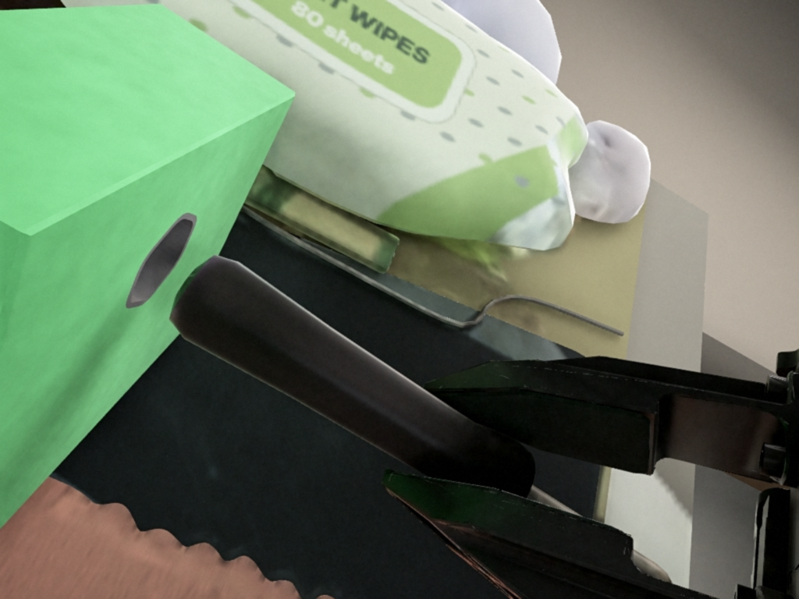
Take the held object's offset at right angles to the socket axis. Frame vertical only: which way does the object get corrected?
Toward the top

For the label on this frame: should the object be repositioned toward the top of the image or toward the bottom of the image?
Top

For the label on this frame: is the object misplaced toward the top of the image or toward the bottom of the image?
Bottom

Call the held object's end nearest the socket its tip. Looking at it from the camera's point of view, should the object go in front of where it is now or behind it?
behind

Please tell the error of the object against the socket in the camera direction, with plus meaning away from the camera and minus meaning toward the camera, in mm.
-1.6 mm

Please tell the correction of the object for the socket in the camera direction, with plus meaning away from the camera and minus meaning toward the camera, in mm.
+1.6 mm

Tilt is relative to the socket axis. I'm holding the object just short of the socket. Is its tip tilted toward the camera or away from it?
Toward the camera.

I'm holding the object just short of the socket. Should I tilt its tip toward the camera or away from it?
Away from the camera.

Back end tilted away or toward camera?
away

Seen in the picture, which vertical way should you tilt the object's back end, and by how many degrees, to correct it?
Up, 2°

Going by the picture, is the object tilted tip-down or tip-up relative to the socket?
tip-up

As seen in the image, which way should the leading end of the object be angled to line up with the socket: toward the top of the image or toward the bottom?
bottom
